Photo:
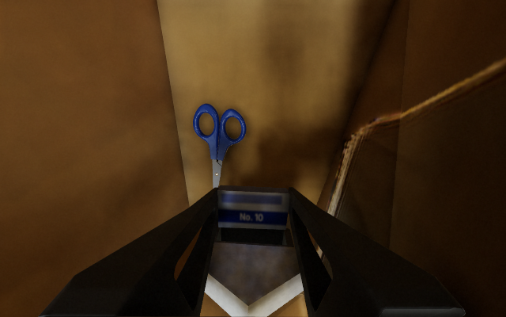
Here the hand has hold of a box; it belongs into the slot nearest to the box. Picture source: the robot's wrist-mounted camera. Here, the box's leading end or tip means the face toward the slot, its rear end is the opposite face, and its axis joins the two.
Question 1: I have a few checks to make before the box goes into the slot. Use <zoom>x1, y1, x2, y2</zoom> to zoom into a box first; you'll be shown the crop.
<zoom>180, 160, 310, 290</zoom>
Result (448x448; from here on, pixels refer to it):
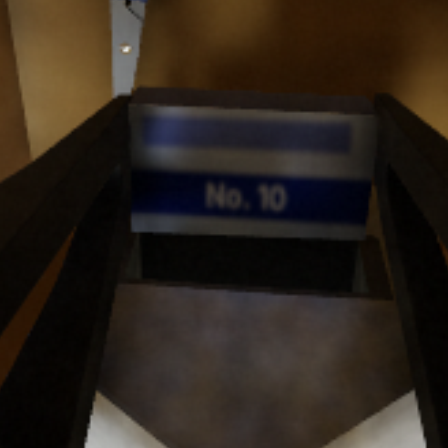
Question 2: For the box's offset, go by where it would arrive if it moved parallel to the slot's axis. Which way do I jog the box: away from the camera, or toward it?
toward
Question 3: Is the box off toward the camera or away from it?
away
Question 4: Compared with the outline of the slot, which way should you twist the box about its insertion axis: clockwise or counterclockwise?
Twist it clockwise.
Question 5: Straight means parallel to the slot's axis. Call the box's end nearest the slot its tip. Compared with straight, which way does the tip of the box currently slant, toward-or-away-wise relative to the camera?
Toward the camera
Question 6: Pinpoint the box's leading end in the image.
(248, 220)
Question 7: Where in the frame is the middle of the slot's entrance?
(246, 258)
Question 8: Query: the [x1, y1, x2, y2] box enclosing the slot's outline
[123, 226, 369, 293]
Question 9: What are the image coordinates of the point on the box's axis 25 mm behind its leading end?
(253, 110)
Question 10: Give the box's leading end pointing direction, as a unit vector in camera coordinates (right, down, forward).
[-0.05, 0.99, 0.11]
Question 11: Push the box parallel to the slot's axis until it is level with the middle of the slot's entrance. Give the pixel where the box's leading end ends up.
(247, 250)
